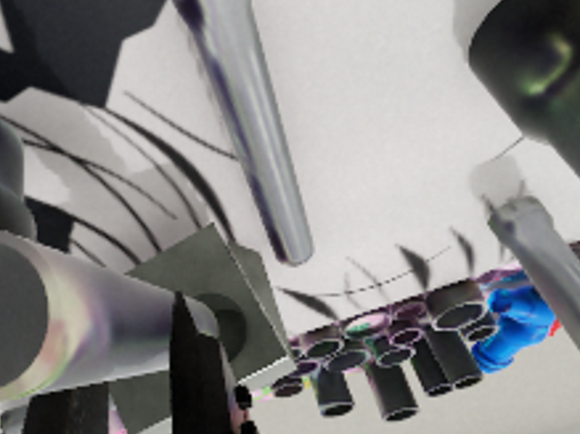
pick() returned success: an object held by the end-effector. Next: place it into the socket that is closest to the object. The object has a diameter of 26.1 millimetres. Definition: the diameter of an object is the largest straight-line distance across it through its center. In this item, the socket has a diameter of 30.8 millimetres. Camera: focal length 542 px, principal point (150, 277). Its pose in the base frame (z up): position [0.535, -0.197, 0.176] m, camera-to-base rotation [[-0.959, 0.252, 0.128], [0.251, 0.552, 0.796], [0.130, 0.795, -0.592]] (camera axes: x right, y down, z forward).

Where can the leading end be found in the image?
(186, 331)
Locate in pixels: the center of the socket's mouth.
(208, 330)
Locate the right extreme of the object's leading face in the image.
(218, 329)
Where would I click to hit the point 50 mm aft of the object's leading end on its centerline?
(151, 329)
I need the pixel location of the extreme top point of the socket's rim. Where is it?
(207, 292)
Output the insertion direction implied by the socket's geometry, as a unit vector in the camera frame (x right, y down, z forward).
[0.32, 0.26, 0.91]
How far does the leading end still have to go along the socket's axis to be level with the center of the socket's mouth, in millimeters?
Hard to tell at this size: about 0 to 10 mm. A closer look would settle it.
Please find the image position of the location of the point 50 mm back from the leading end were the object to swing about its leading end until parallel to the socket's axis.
(144, 305)
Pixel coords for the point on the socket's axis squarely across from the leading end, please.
(205, 327)
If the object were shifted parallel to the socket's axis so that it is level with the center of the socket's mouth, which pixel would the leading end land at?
(189, 333)
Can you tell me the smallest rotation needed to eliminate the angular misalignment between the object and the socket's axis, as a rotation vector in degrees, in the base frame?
[9, 1, 0]
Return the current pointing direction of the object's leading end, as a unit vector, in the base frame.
[-0.11, 0.89, -0.44]
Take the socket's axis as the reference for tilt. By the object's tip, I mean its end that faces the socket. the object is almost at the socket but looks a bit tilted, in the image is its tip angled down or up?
its tip is angled up.
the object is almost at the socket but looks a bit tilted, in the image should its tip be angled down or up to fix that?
its tip should be angled down.
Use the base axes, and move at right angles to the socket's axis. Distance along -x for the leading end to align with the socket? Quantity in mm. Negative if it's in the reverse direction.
+8
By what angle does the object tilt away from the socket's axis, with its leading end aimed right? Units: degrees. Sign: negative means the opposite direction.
-2
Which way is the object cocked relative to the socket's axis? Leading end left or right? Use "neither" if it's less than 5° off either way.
neither
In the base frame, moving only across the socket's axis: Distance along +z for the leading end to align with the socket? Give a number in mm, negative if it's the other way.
+1
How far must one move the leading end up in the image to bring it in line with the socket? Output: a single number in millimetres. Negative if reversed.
+1
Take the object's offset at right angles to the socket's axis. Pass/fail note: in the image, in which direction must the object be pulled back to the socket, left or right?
Right
